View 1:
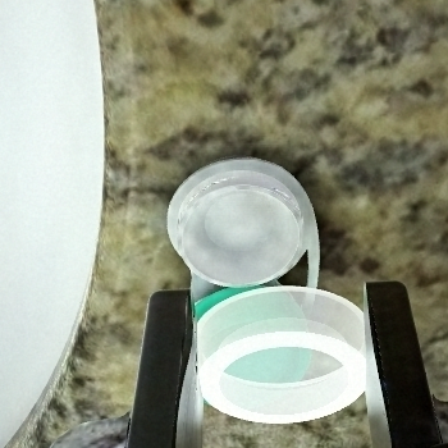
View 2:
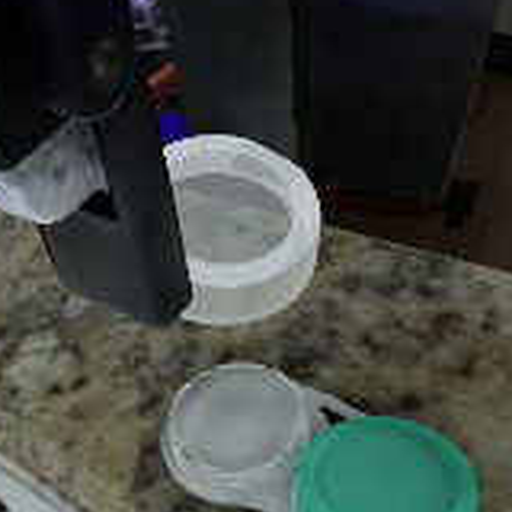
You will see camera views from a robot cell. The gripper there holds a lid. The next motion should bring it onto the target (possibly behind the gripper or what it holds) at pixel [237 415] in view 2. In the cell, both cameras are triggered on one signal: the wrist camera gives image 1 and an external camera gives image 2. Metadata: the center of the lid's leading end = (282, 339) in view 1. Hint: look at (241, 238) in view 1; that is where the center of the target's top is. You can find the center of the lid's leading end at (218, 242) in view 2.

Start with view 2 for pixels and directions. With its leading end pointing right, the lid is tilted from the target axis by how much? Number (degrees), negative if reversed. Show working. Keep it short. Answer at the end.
Leading end at (218, 242)
10 mm back along its center line: (222, 199)
If it were straight, that would be at (212, 191)
The difference has a component of 9.6 px right
At about 6.69 px/mm, that's 9.6 / 6.69 = 1.4 mm
Its back end leans asin(1.4 / 10) = 8° that way, so its leading end points left
So: -8
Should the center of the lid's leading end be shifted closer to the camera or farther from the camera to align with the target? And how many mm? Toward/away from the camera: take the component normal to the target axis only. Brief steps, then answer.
View 2: leading end at (218, 242), target at (237, 415)
View 1: leading end at (282, 339), target at (241, 238)
Let g be the gap along the axis, d the offset away from view 2's camera, and s the offset to the right in view 2
s ≈ 0.4 mm
In view 2 it looks 27.8 mm out along the axis: 0.6 g + 0.8 d = 27.8
In view 1 it looks 18.4 mm out along the axis: 0.59 g - 0.52 d + 0.62 s = 18.4
Solving: g = 37.0 mm, d = 7.0 mm
So: 7.0 mm closer
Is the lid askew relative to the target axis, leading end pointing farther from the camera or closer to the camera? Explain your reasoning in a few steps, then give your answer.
If it were straight, the lid would be seen about 50° from end-on
It's seen about 39° from end-on
Its back end leans 50 - 39 = 11° closer to the camera, so its leading end points farther from the camera
So: Farther
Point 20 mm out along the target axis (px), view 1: (246, 299)
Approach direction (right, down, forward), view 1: [-0.11, -0.57, 0.82]
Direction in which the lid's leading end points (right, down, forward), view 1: [-0.06, -0.75, 0.66]
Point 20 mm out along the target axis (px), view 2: (228, 345)
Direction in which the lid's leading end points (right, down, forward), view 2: [-0.06, 0.47, 0.88]
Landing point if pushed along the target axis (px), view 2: (235, 386)
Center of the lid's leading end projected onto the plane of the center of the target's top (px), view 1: (266, 220)
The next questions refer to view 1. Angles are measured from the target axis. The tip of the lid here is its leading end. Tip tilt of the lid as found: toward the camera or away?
As found, the tip is tilted 14° toward the camera.
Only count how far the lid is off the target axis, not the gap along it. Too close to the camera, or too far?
Too close.
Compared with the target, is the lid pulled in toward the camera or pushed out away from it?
Pulled in
